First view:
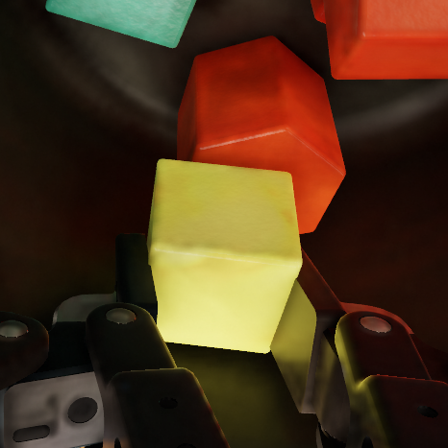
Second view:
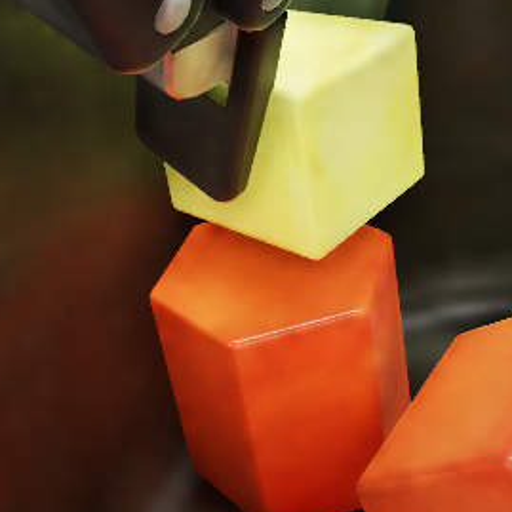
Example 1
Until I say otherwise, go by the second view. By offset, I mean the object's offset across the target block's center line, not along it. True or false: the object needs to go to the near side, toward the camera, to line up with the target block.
True
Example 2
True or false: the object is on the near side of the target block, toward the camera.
False
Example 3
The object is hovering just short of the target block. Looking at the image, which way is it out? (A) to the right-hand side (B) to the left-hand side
A
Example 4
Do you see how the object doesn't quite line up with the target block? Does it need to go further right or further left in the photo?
It needs to go further left.
